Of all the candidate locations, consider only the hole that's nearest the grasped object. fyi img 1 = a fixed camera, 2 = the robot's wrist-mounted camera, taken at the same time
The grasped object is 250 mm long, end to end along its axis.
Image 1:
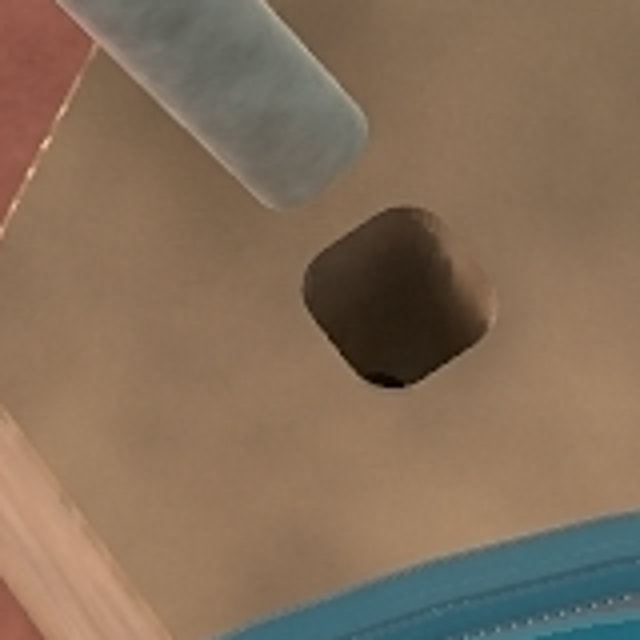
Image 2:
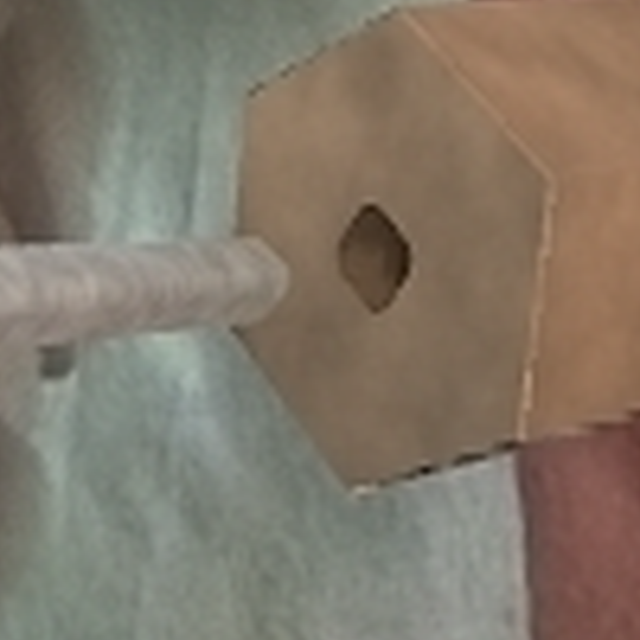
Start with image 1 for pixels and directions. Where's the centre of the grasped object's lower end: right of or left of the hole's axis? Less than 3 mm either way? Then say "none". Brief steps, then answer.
Leading end at (298, 142), hole at (399, 296)
Gap along the axis ≈ 21.4 mm
Pushed straight in, it lands at (284, 284)
Its miss has a component of 115.6 px left
Scale that way ≈ 17.96 px/mm
Offset = 115.6 / 17.96 = 6.4 mm
=> Left

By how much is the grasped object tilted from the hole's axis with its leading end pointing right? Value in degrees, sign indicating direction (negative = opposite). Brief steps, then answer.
Leading end at (298, 142)
10 mm back along its center line: (231, 71)
If it were straight, that would be at (306, 64)
The difference has a component of 74.0 px left
At about 20.78 px/mm, that's 74.0 / 20.78 = 3.6 mm
Its rear end leans asin(3.6 / 10) = 21° that way, so its leading end points right
=> +21
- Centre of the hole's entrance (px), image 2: (373, 258)
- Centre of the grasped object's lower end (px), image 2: (256, 279)
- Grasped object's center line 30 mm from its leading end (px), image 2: (79, 292)
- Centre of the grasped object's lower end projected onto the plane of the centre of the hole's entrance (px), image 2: (418, 252)
